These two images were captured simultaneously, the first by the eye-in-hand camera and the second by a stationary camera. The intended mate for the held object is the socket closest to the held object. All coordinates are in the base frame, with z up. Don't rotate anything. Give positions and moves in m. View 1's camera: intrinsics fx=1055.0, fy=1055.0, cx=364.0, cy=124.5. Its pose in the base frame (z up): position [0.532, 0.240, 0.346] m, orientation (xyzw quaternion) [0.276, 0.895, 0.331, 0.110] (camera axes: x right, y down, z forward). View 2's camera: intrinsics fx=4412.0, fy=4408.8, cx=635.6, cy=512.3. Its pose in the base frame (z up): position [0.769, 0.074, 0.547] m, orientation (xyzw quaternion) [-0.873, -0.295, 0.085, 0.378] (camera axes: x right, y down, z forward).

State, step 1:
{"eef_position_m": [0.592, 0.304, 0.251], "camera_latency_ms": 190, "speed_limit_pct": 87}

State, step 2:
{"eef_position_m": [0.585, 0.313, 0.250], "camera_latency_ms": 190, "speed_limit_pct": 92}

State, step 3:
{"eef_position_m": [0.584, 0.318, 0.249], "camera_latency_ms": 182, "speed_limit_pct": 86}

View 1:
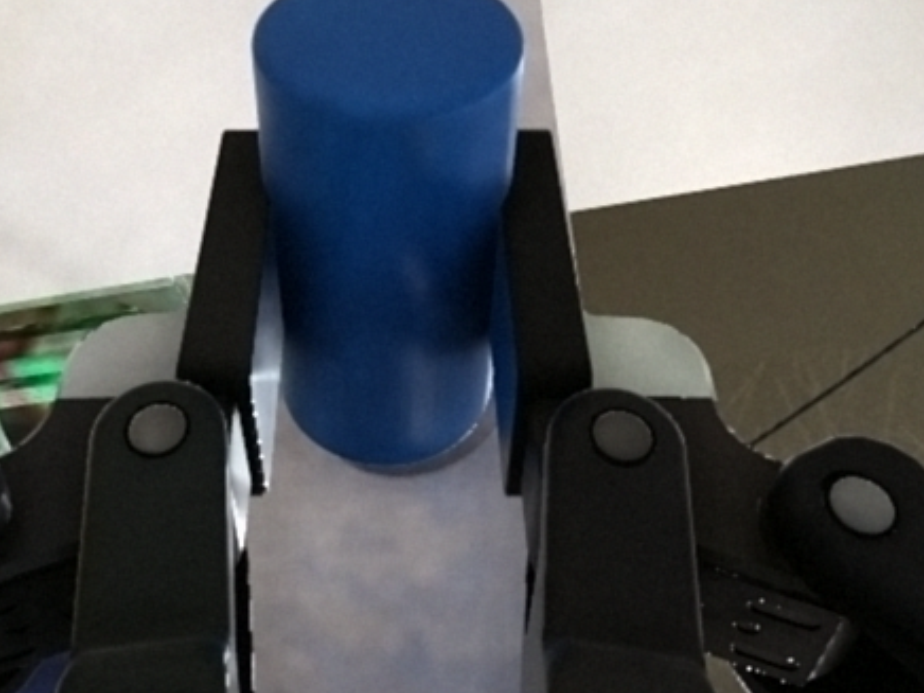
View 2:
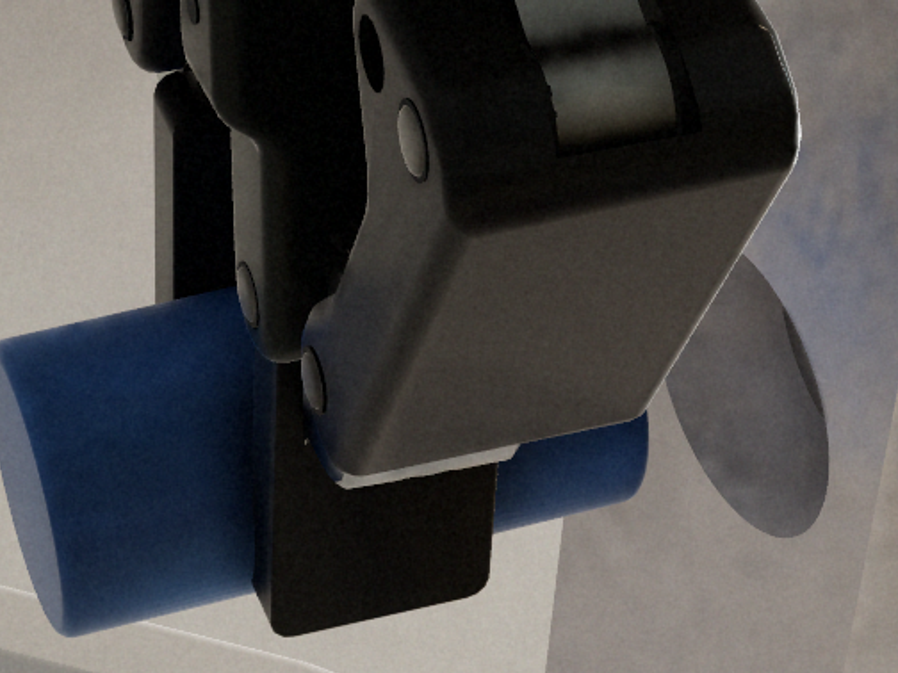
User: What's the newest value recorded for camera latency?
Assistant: 182 ms
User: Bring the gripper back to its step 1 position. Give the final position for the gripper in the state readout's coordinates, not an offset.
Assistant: [0.592, 0.304, 0.251]
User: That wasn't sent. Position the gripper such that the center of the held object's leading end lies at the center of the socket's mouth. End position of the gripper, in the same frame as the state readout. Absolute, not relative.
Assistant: [0.591, 0.334, 0.237]
